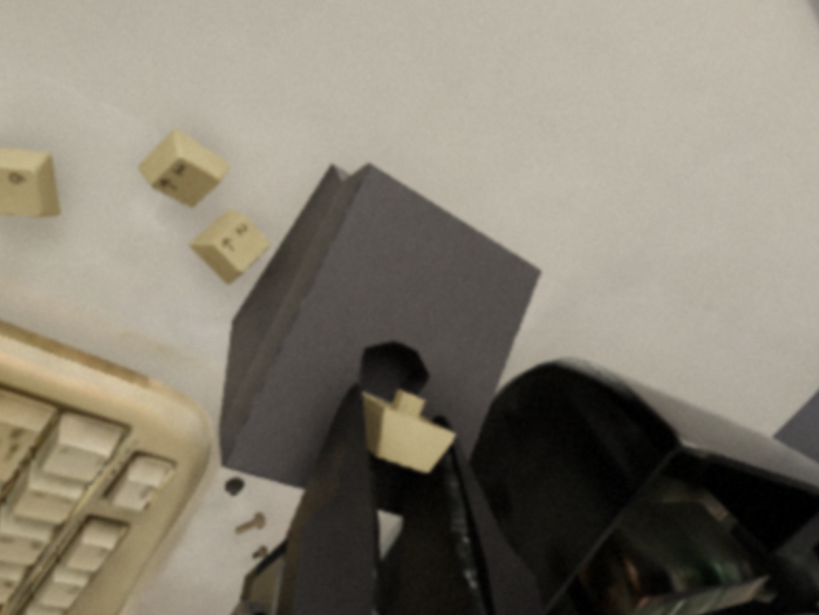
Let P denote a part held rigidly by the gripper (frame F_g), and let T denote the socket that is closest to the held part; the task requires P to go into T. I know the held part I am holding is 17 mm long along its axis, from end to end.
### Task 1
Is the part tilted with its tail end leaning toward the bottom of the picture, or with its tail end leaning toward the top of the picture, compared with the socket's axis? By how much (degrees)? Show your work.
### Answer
Leading end at [385, 413]
10 mm back along its center line: [403, 425]
If it were straight, that would be at [402, 426]
The difference has a component of 0.9 px toward the top of the picture
At about 4.83 px/mm, that's 0.9 / 4.83 = 0.2 mm
Its tail end leans asin(0.2 / 10) = 1° that way, so its leading end points toward the bottom of the picture
Answer: Up, 1 degree

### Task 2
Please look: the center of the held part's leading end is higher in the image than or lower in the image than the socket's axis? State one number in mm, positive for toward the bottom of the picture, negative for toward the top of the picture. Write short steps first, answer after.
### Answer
Leading end at [385, 413], socket at [393, 373]
Gap along the axis ≈ 2.8 mm
Pushed straight in, it lands at [380, 410]
Its miss has a component of 34.9 px toward the bottom of the picture
Scale that way ≈ 4.27 px/mm
Offset = 34.9 / 4.27 = 8.2 mm
Answer: 8.2

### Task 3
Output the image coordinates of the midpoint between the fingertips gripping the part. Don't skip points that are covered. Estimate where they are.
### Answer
[395, 402]

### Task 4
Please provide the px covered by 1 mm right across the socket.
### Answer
4.0

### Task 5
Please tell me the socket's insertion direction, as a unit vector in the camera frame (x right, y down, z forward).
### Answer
[-0.43, -0.01, 0.90]

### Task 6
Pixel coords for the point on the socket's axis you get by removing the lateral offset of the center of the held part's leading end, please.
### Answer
[398, 376]

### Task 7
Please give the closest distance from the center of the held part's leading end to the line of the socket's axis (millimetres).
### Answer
8.8 mm
